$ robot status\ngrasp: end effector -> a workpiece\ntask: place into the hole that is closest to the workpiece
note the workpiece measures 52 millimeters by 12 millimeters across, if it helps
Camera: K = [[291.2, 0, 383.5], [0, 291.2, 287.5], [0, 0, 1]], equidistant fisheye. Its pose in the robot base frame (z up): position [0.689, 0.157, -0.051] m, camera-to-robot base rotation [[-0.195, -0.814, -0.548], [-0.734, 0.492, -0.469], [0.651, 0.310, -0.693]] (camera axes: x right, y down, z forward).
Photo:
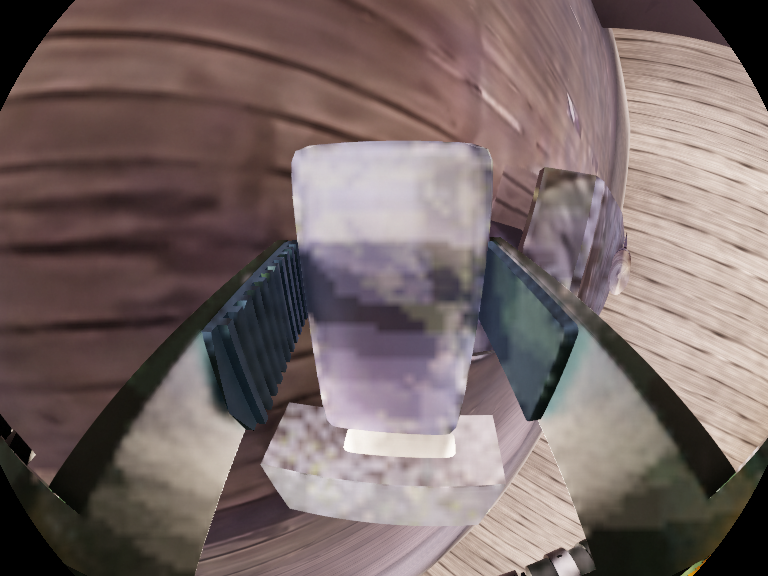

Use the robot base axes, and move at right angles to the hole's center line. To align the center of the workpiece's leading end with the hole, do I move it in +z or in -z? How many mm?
-z, 7.0 mm
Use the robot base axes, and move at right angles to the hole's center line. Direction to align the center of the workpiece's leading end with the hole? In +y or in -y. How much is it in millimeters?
-y, 11.8 mm
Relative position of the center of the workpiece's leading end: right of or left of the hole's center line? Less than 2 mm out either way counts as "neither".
left
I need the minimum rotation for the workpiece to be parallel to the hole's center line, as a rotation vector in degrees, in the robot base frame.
[0, 0, 1]
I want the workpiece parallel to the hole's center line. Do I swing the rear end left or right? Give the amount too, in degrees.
0 degrees
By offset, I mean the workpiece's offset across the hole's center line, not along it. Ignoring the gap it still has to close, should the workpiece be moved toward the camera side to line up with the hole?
No
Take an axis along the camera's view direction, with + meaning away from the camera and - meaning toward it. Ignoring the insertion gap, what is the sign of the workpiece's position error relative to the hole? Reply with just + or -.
-
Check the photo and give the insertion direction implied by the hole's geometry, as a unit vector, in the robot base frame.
[-0.97, 0.23, 0.00]
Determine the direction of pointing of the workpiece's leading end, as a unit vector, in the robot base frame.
[-0.97, 0.25, 0.01]
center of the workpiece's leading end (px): (391, 422)
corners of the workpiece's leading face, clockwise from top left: (336, 406), (450, 414), (452, 436), (329, 427)
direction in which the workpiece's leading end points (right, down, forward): [0.01, 0.91, 0.41]
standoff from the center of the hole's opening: 34.3 mm
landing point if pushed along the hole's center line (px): (391, 464)
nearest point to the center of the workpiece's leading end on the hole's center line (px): (401, 399)
